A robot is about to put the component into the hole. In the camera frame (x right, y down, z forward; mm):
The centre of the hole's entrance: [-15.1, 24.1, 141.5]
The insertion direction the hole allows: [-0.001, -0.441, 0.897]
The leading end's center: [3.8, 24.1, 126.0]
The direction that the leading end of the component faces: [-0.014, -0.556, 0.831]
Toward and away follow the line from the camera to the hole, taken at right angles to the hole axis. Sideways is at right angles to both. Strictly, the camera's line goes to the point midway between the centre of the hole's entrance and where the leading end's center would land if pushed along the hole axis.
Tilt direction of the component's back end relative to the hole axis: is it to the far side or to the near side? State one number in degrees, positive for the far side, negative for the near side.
7.5
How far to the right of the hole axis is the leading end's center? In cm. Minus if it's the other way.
1.84
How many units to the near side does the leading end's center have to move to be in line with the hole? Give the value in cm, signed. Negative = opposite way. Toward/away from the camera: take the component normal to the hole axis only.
-0.81
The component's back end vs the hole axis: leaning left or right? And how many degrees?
Right, 1.3 degrees
